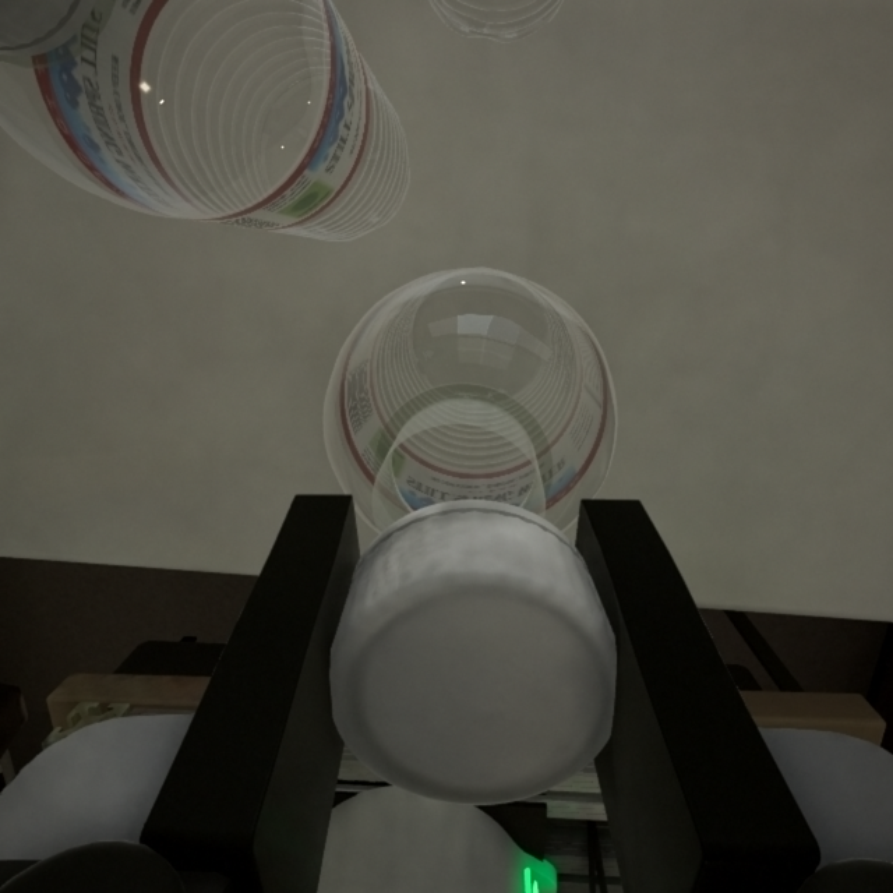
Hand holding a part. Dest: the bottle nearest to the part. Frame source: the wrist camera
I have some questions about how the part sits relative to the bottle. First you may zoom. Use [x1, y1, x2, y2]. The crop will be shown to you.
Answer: [280, 260, 740, 720]
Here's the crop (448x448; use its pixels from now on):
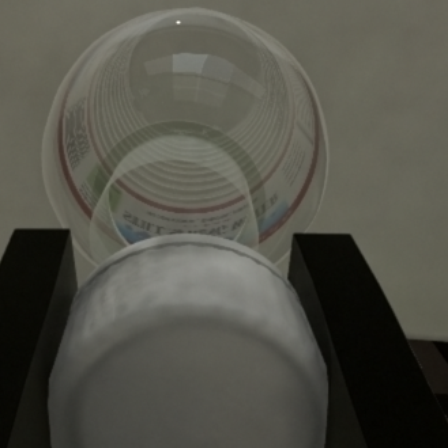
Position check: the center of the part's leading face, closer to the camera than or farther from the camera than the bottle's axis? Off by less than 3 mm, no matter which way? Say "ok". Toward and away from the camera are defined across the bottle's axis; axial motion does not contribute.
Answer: Farther
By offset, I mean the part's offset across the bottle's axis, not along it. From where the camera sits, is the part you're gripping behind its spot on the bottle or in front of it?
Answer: Behind
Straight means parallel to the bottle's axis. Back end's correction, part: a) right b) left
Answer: b
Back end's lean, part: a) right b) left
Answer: a
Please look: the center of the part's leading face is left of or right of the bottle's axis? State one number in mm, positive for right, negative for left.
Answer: 2.7
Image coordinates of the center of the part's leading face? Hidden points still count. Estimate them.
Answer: (185, 339)
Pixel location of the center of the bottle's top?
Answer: (177, 207)
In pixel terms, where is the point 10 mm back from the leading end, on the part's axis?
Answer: (187, 396)
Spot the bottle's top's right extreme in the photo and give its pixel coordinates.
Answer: (266, 216)
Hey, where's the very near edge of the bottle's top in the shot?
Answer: (184, 120)
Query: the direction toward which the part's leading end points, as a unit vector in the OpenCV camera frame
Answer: [0.02, -0.31, 0.95]
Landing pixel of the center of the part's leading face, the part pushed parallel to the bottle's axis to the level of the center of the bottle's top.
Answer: (190, 240)
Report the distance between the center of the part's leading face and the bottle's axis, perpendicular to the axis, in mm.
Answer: 6.3 mm
